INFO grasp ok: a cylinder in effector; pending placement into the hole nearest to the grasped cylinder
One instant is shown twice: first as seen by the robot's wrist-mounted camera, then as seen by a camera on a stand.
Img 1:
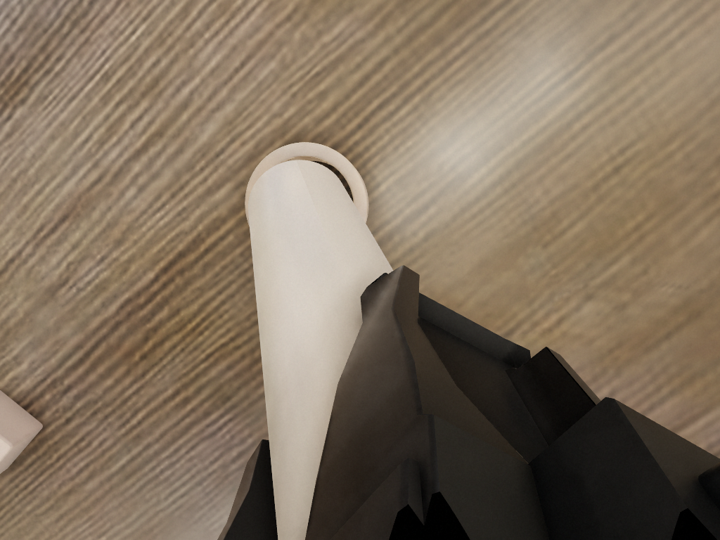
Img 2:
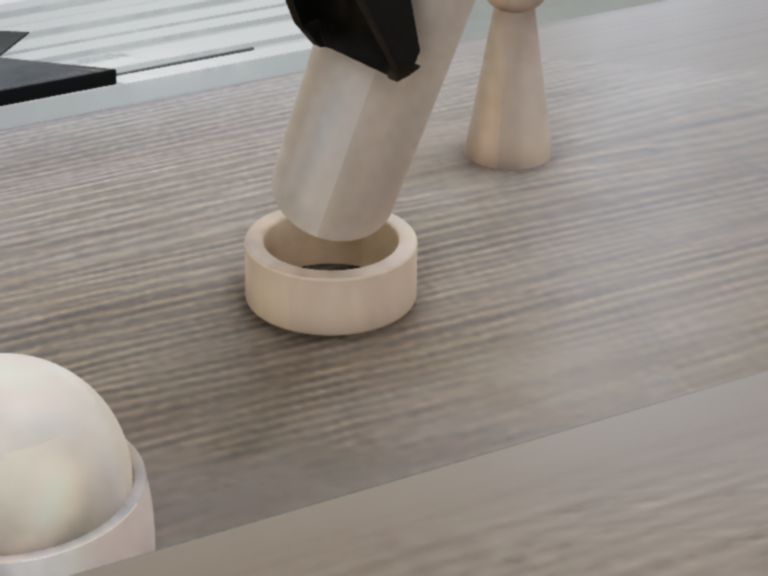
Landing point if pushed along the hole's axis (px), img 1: (306, 206)
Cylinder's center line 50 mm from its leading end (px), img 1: (334, 319)
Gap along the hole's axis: 13 mm
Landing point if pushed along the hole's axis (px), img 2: (332, 238)
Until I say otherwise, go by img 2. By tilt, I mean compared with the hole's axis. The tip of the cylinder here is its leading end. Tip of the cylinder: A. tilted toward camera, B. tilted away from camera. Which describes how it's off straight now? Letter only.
B
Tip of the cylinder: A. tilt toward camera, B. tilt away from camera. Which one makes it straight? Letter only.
A
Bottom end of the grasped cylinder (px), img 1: (299, 207)
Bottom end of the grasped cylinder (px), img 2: (332, 190)
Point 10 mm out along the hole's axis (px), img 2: (330, 199)
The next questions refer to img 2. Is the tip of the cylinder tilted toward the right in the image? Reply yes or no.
no
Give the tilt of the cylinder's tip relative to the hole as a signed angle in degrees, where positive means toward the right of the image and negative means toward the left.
-12°
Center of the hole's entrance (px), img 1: (305, 206)
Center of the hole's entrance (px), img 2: (330, 238)
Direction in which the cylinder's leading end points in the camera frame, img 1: [-0.26, -0.56, 0.79]
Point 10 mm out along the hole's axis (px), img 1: (299, 207)
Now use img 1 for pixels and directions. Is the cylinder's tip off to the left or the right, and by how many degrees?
The left, 18°
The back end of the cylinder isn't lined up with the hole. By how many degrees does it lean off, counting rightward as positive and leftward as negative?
+18°
